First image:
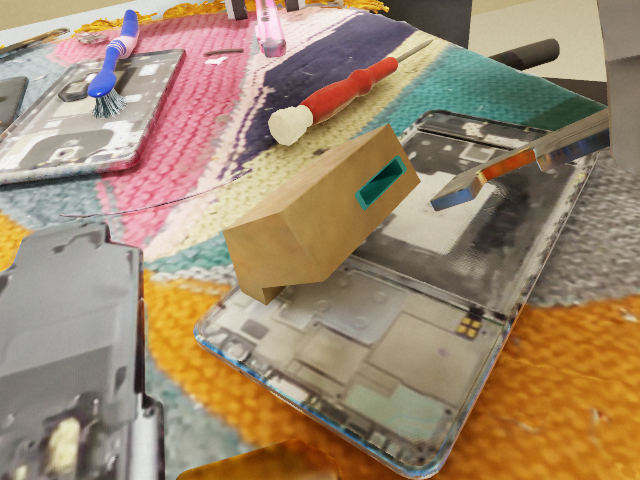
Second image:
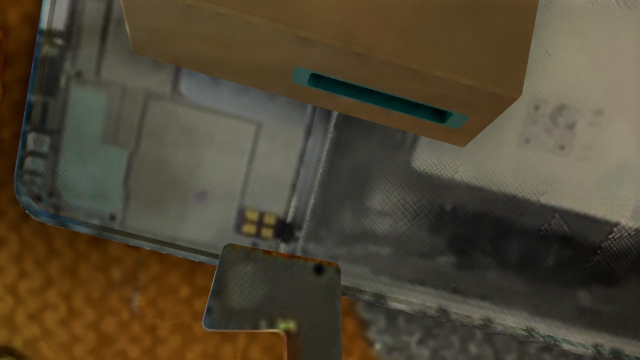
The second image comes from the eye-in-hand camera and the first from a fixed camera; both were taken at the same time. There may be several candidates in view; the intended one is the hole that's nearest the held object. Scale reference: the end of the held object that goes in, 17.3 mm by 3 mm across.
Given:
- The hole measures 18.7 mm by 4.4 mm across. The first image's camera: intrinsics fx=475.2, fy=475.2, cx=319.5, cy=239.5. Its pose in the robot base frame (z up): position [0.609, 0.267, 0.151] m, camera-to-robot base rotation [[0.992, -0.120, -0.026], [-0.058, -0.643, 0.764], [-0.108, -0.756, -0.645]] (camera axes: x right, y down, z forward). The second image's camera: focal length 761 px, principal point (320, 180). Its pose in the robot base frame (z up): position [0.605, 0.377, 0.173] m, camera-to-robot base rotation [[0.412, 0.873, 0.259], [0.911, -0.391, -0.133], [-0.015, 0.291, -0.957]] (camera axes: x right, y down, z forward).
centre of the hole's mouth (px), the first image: (382, 181)
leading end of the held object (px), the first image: (441, 195)
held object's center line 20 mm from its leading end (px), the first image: (525, 160)
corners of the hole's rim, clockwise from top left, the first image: (358, 192), (395, 158), (403, 171), (367, 206)
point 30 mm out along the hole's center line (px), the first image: (478, 150)
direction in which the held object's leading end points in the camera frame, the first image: [-0.69, 0.30, 0.66]
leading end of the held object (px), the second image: (278, 248)
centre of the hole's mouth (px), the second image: (379, 98)
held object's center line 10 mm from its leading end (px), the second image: (274, 328)
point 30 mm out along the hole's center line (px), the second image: (323, 331)
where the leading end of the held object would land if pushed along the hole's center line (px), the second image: (317, 97)
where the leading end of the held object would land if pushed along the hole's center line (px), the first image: (377, 212)
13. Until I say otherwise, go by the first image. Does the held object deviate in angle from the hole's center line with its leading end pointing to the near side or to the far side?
near side
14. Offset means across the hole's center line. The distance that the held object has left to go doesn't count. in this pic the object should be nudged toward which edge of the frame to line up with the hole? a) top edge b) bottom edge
a
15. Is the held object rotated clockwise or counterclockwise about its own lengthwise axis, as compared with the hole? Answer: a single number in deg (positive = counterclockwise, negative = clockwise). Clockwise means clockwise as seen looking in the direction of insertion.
-5.1
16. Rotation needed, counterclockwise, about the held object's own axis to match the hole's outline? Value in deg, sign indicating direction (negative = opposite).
5.1
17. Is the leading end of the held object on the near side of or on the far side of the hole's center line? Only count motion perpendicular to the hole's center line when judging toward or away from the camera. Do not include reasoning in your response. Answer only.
near side
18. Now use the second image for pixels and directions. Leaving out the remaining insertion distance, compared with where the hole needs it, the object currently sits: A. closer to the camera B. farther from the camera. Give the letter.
B
